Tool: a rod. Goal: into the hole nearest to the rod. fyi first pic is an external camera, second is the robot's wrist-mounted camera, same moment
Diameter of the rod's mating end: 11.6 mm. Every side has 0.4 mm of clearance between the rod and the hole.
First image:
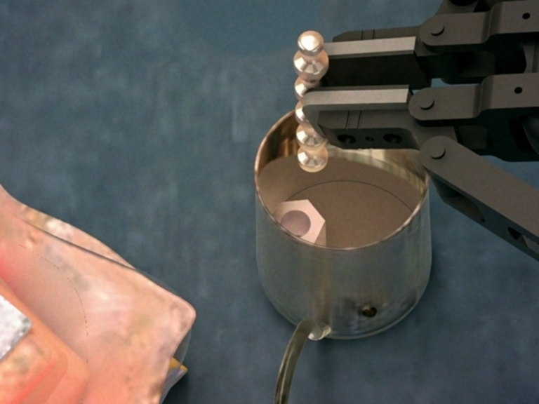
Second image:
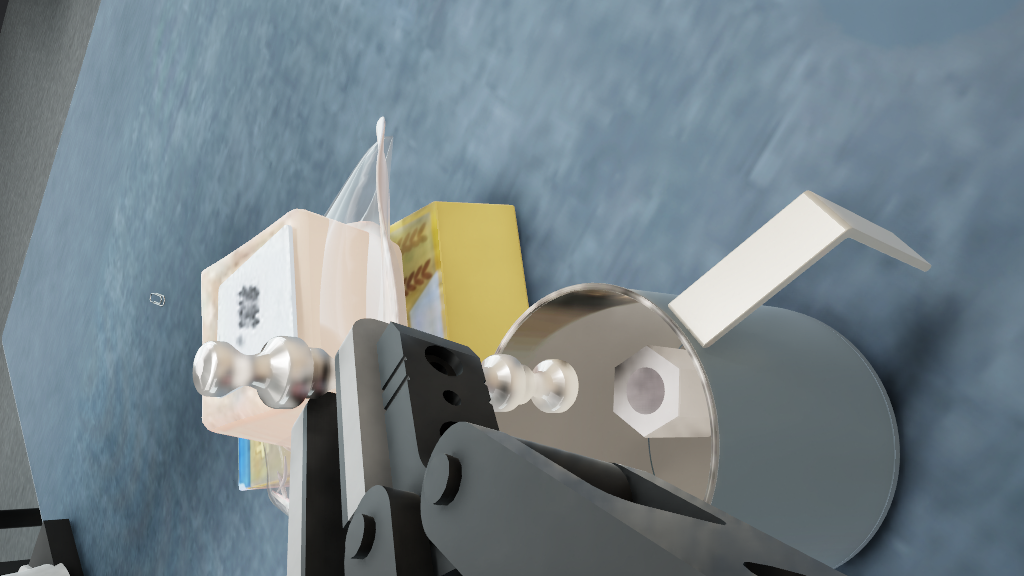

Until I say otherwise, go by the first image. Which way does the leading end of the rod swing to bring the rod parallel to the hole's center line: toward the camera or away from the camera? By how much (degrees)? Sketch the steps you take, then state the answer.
Leading end at (312, 159)
50 mm back along its center line: (311, 89)
If it were straight, that would be at (310, 88)
The difference has a component of 0.2 px toward the camera
At about 2.5 px/mm, that's 0.2 / 2.5 = 0.1 mm
Its tail end leans asin(0.1 / 50) = 0° that way
=> 0 degrees
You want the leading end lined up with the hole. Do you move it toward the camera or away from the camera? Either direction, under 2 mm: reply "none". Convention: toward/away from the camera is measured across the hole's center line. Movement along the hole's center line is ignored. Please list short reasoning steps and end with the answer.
The first image: leading end at (312, 159), hole at (295, 223)
The second image: leading end at (560, 386), hole at (645, 390)
Let g be the gap along the axis, d the offset away from the first image's camera, and s the offset to the right in the first image
s ≈ 7.8 mm
In the first image it looks 23.7 mm out along the axis: 0.44 g + 0.9 d - 0.02 s = 23.7
In the second image it looks 18.3 mm out along the axis: 0.58 g - 0.44 d - 0.68 s = 18.3
Solving: g = 44.4 mm, d = 4.8 mm
=> toward
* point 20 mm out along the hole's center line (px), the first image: (294, 201)
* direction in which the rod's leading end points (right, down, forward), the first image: [0.04, 0.45, 0.89]
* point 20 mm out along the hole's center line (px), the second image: (597, 388)
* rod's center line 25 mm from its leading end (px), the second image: (475, 381)
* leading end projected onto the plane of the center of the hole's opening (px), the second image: (674, 393)
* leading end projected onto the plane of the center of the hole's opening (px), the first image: (314, 212)
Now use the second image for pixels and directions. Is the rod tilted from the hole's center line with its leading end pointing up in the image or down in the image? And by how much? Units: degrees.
0 degrees
